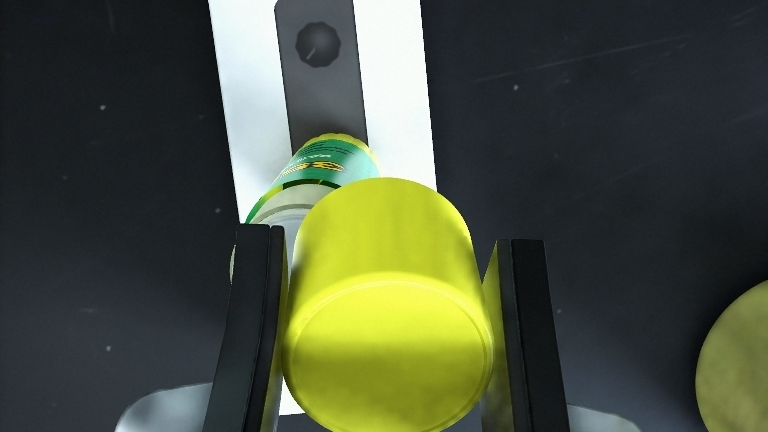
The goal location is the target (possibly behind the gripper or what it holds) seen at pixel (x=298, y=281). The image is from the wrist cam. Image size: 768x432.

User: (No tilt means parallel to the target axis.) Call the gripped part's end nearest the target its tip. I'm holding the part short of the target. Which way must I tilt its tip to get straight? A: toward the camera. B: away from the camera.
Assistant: B
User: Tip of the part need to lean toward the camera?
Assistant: No
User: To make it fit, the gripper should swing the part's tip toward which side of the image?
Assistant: Right
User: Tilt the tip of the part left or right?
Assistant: Right
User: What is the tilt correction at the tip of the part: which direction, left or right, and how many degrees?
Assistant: Right, 5.0°
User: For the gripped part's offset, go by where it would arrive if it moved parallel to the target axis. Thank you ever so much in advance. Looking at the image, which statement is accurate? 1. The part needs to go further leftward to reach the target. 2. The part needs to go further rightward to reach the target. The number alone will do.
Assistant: 1
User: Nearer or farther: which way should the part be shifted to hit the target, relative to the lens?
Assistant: Farther
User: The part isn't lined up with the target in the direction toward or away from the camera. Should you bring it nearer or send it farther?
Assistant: Farther
